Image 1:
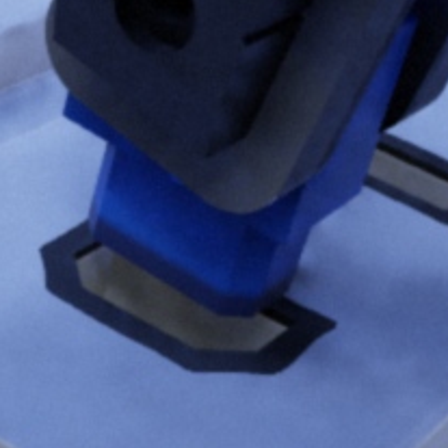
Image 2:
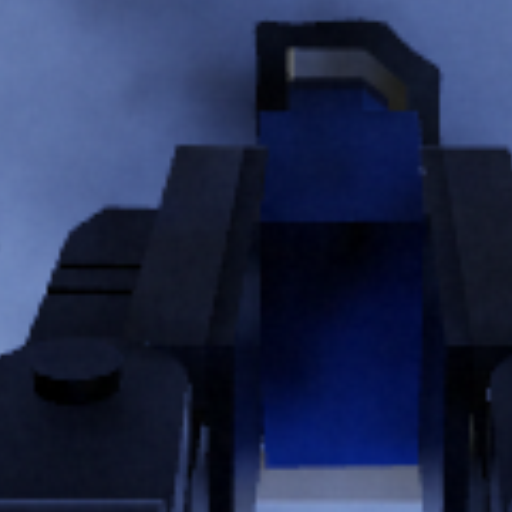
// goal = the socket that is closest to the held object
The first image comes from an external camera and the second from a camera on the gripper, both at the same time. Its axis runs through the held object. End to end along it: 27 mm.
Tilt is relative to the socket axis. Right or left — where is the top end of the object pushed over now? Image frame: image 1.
It is pushed over to the right.
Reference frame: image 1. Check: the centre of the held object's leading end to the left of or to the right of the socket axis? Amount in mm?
0.0 mm
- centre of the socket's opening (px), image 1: (172, 293)
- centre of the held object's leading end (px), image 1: (180, 259)
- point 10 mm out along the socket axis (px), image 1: (195, 189)
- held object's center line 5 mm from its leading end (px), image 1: (195, 209)
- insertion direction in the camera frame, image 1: [-0.20, 0.86, 0.46]
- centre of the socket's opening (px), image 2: (345, 143)
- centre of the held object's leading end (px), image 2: (340, 165)
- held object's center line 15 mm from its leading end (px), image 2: (340, 260)
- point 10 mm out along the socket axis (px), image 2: (343, 211)
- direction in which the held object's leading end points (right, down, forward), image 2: [-0.02, -0.40, 0.92]
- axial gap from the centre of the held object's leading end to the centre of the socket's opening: 3.2 mm
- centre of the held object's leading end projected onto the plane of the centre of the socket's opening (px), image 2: (341, 144)
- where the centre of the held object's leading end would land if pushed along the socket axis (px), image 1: (173, 291)
